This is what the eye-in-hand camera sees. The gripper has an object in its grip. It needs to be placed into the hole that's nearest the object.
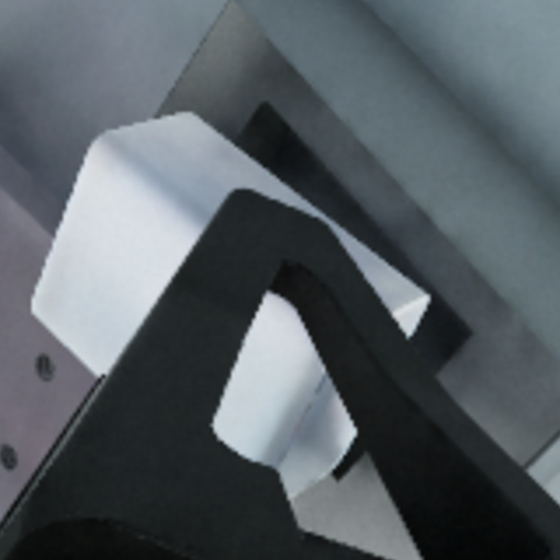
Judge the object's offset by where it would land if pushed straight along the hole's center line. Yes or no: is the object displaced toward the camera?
No
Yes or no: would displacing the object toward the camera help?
Yes
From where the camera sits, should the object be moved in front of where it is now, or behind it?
in front
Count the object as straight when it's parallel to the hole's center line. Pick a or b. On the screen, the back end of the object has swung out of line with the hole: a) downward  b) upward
a
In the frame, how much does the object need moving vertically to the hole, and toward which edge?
2.2 mm, toward the bottom edge
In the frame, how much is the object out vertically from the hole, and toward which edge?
2.2 mm, toward the top edge
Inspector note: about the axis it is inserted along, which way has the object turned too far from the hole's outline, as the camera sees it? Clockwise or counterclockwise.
counterclockwise
